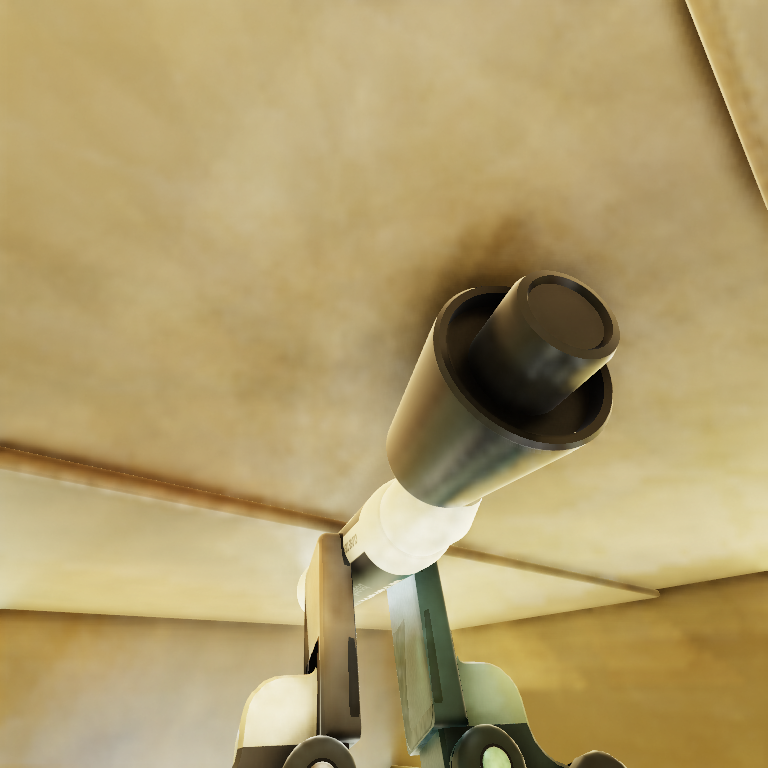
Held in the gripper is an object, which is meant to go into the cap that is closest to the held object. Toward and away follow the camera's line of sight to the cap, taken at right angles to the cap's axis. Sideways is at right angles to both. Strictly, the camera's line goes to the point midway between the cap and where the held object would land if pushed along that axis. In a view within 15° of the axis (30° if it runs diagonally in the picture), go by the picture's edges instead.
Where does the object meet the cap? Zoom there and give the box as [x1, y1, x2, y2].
[280, 280, 610, 610]
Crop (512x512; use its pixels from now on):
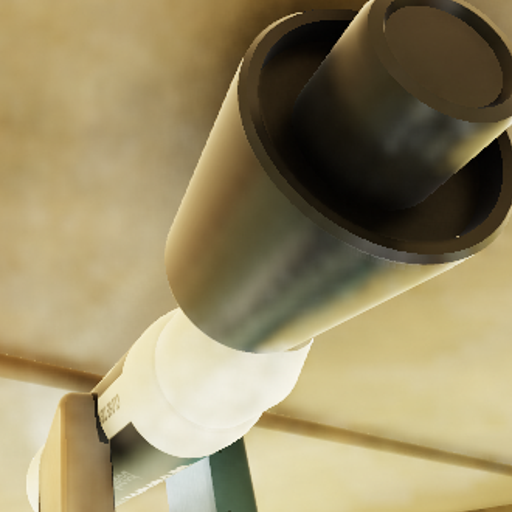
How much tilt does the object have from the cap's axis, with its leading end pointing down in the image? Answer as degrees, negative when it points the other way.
1
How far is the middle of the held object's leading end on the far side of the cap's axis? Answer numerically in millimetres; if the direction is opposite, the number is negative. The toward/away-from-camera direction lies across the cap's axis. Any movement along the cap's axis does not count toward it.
3
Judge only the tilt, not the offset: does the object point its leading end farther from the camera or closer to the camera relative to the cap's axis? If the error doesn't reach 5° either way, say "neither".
neither
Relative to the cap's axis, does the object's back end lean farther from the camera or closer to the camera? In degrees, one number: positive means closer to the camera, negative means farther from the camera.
1
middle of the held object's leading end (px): [280, 310]
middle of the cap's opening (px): [246, 269]
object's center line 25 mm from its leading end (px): [194, 379]
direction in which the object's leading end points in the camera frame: [0.29, -0.52, -0.80]
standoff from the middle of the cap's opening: 6 mm
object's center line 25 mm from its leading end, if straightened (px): [200, 380]
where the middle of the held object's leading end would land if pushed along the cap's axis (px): [308, 286]
